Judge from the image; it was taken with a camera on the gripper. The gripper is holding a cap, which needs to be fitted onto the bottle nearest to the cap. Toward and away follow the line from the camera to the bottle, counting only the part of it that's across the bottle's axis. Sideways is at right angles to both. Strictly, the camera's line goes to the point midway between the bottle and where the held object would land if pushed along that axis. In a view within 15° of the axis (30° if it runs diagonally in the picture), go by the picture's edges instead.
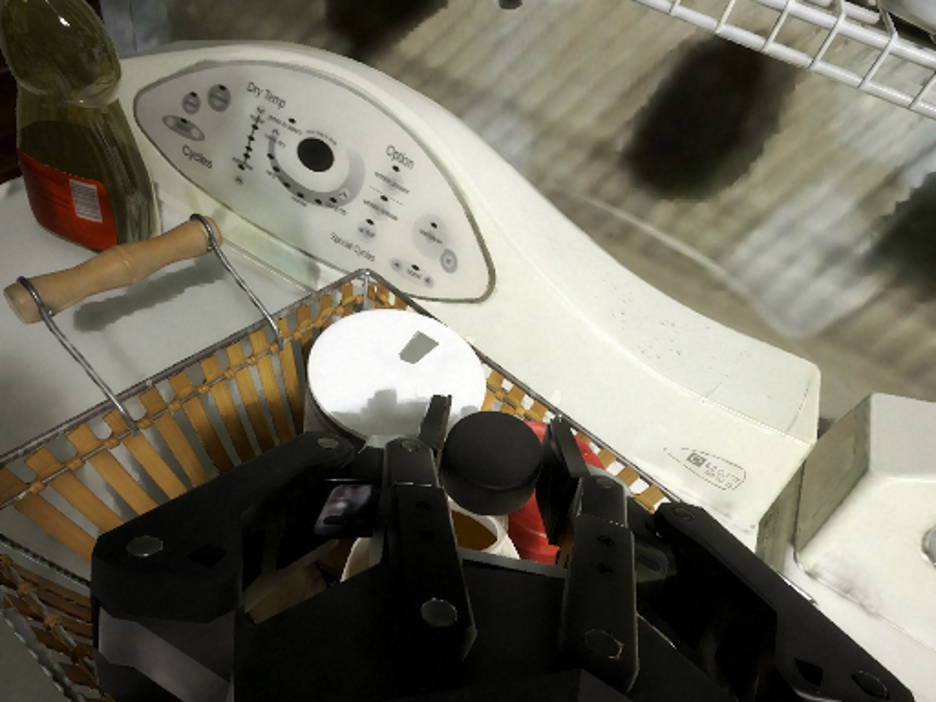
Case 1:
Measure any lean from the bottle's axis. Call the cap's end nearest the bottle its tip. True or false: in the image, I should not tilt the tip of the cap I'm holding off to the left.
False
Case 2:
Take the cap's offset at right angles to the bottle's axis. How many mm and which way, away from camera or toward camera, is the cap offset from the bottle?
6.8 mm away from the camera.
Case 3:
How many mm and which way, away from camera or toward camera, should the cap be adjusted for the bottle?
6.8 mm toward the camera.
